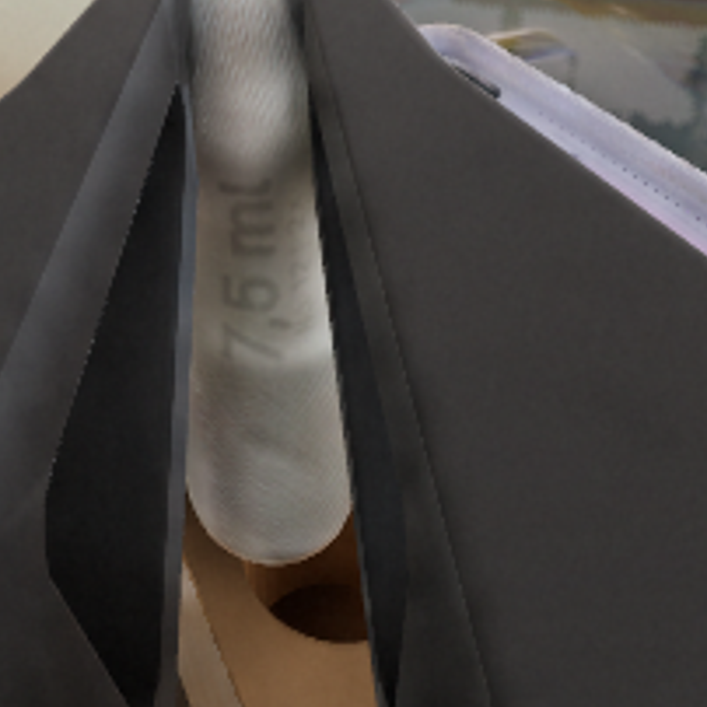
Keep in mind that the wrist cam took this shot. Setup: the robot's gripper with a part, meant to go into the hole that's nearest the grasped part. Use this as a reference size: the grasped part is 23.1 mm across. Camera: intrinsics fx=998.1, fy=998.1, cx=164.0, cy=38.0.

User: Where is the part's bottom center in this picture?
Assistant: [272, 494]
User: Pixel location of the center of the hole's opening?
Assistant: [335, 550]
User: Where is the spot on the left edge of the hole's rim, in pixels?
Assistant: [241, 545]
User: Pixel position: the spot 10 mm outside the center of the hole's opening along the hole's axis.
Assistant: [335, 498]
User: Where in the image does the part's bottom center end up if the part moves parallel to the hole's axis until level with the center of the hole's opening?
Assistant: [272, 500]
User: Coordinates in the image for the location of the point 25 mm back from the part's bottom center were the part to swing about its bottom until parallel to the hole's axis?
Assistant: [266, 359]
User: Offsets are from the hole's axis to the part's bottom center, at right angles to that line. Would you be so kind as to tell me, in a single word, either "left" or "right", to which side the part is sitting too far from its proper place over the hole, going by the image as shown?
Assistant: left
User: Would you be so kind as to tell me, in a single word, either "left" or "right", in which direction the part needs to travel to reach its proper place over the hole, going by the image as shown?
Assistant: right
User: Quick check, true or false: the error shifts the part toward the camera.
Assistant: False
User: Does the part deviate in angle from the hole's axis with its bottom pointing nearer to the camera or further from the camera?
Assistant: further
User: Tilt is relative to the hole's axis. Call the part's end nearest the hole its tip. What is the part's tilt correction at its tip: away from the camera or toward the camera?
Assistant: The tip needs 6.5° toward the camera.
